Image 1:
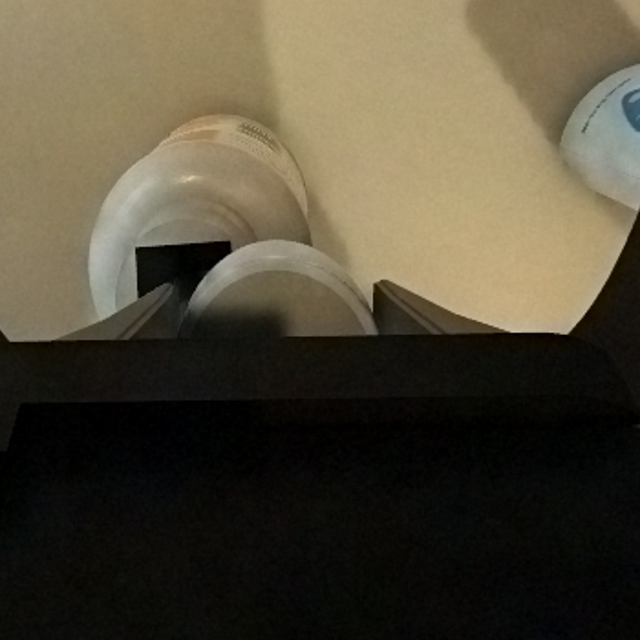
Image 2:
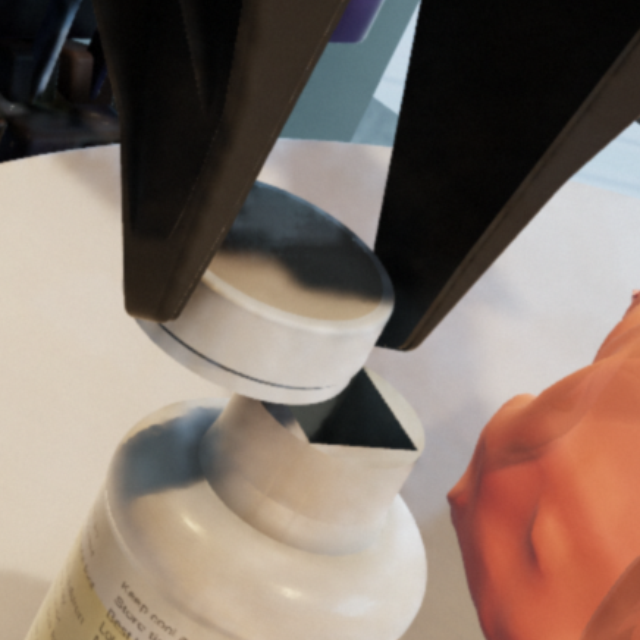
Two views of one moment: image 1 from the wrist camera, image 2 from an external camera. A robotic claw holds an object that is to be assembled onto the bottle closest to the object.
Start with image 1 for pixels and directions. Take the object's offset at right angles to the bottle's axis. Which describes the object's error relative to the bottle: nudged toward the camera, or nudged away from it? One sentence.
It's nudged away from the camera.

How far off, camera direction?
0.9 mm too far from the camera.

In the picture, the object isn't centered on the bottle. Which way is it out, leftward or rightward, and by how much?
Rightward, 20.7 mm

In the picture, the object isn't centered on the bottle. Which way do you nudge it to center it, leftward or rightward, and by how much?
Leftward, 20.7 mm

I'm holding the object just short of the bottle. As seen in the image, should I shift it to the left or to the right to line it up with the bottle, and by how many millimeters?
To the left, 20.7 mm
